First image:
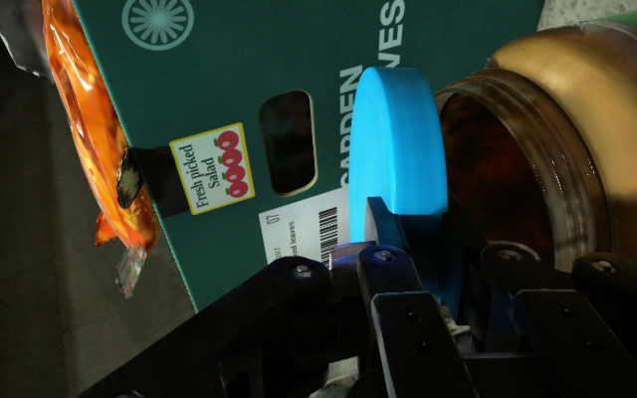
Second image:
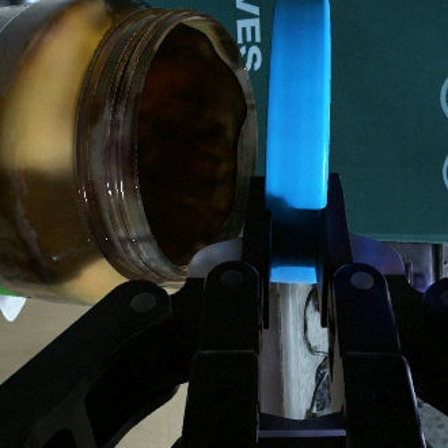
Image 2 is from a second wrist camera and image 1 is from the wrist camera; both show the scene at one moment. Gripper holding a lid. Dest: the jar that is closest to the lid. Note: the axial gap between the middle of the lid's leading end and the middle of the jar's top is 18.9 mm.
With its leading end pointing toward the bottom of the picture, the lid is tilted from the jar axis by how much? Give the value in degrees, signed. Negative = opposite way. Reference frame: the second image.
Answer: -3
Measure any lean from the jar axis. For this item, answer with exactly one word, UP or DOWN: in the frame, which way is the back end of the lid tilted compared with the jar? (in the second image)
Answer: DOWN
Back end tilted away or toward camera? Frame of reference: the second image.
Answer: away
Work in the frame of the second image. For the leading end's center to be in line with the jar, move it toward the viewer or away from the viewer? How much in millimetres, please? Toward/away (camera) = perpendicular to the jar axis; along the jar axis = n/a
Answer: 10.6 mm toward
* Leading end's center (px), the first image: x=409, y=203
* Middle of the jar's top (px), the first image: x=473, y=206
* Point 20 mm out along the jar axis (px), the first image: x=421, y=224
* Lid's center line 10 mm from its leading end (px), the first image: x=381, y=204
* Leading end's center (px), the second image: x=273, y=133
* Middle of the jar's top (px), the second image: x=208, y=142
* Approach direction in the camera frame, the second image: [-0.94, 0.03, 0.34]
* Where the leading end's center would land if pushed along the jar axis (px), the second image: x=222, y=135
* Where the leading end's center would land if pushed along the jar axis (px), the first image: x=456, y=188
